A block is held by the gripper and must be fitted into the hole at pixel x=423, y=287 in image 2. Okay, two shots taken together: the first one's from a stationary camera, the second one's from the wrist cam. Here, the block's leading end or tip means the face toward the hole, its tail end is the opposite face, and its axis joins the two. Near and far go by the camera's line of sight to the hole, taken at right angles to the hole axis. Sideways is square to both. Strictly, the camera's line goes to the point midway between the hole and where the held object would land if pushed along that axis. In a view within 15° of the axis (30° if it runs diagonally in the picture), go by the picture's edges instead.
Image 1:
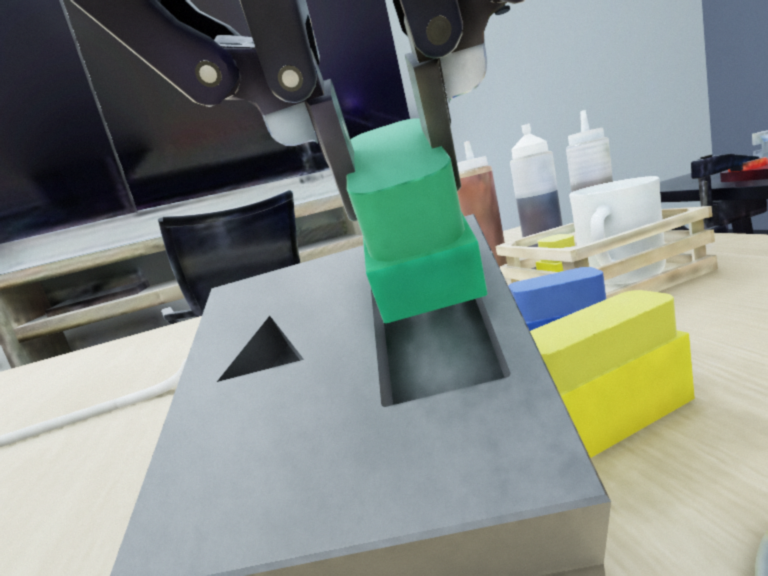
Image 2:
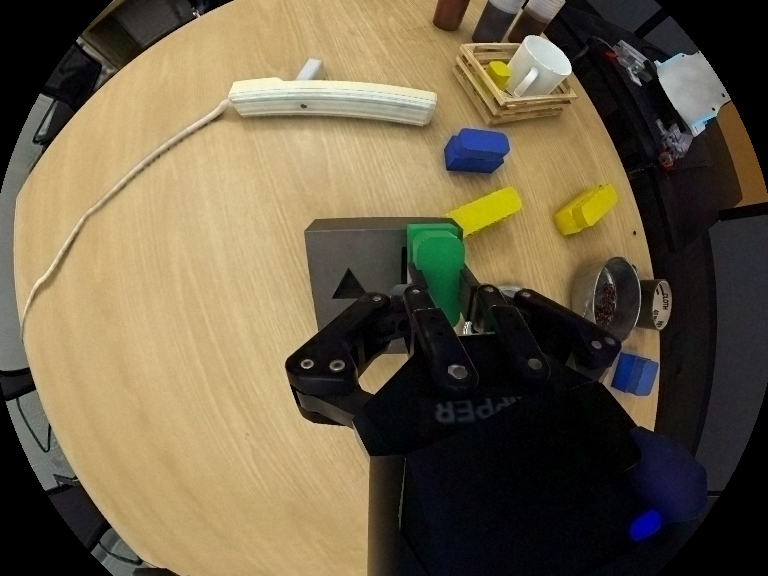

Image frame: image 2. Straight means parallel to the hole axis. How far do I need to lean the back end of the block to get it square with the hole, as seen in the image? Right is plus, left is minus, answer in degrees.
-2.4°
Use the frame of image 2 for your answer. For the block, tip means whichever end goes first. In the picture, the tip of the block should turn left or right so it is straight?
right
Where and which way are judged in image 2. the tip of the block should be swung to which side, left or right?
right
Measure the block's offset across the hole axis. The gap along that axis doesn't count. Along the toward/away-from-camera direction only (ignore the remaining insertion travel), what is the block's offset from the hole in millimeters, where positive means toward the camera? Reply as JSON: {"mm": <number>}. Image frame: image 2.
{"mm": 18}
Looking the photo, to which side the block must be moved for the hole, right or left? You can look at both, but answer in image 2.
Left
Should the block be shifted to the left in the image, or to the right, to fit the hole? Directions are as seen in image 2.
It should be shifted to the left.
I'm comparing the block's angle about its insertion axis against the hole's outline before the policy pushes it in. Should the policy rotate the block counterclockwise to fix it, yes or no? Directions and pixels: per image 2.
No.
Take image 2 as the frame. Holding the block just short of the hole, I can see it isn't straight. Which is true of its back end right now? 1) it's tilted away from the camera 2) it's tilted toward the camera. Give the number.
2
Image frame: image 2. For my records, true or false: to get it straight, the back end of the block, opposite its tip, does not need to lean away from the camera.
False
